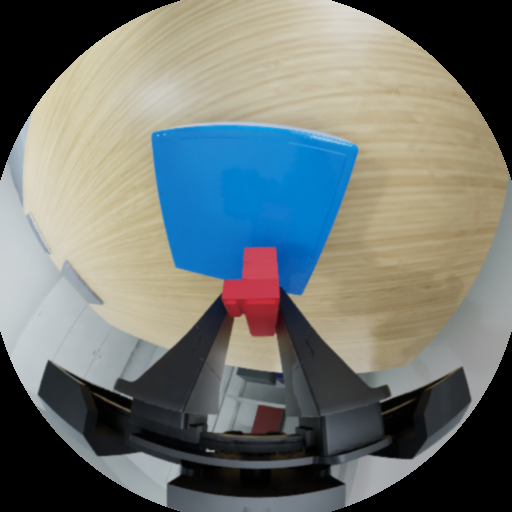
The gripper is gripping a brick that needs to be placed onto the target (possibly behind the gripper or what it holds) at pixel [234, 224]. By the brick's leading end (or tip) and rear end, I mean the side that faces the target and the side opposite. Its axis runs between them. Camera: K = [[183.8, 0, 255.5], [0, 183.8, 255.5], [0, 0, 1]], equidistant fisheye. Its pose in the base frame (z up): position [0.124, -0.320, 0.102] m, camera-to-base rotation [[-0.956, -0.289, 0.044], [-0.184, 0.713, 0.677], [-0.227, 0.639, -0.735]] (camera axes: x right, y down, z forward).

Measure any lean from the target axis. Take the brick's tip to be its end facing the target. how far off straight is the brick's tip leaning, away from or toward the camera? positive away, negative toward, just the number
-3°

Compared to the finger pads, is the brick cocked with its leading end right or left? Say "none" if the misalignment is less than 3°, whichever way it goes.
none

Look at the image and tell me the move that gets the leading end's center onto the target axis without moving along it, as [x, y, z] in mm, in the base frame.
[23.7, -21.4, 0.0]

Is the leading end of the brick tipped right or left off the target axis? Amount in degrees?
14° left

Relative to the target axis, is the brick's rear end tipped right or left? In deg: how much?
14° right

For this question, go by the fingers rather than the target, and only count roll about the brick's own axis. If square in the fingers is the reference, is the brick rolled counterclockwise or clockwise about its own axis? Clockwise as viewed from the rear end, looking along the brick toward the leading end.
counterclockwise

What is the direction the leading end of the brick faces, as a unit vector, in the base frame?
[0.23, -0.08, -0.97]

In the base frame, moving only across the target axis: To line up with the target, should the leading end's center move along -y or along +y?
-y

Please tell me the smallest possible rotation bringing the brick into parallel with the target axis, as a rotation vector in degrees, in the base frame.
[5, 14, 0]

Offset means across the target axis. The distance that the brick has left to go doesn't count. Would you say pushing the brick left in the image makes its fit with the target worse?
No

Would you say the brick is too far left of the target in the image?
No

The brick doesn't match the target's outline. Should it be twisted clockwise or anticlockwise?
clockwise

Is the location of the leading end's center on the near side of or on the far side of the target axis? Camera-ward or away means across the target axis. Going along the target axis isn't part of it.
far side

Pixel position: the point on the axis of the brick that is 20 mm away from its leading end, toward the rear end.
(261, 305)

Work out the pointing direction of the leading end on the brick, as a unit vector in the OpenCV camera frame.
[0.01, -0.74, 0.67]

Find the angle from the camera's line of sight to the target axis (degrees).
37

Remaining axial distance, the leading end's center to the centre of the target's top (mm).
11.8 mm

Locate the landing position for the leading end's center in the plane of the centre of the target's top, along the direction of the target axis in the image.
(265, 262)

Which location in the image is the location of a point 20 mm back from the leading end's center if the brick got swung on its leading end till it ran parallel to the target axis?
(253, 302)
